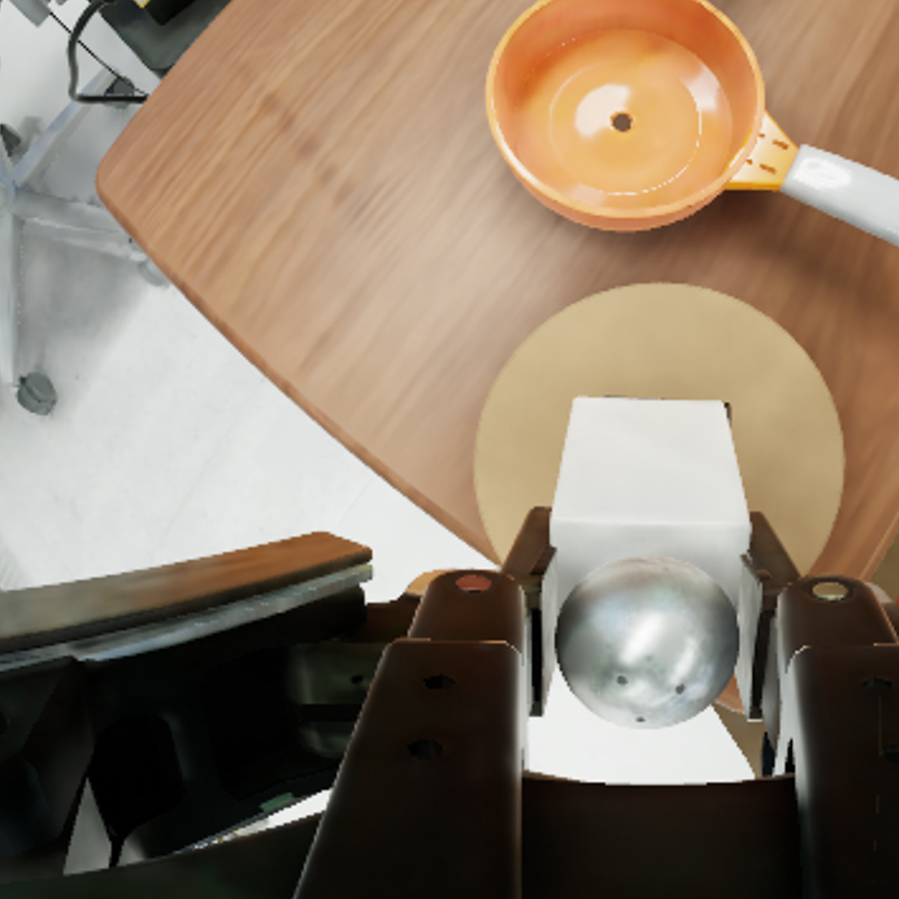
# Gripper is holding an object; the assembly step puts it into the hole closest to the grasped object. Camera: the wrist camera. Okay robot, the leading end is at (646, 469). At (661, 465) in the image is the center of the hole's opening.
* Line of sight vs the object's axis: 22 degrees
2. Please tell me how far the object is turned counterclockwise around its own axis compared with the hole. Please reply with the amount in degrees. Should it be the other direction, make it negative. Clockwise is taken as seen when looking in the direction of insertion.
+2
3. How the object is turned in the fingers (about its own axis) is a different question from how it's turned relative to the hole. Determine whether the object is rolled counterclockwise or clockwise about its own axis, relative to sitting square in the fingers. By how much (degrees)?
0 degrees
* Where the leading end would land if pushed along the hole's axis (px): (643, 467)
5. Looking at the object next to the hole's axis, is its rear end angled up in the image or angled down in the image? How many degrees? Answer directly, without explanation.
Down, 21 degrees
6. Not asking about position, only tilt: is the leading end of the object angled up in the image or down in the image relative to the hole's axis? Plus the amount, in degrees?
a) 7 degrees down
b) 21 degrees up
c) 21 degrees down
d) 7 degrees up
b
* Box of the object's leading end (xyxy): [572, 395, 724, 535]
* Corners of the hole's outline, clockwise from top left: (599, 394), (731, 402), (723, 535), (589, 527)
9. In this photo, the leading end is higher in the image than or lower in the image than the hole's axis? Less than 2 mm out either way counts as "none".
none
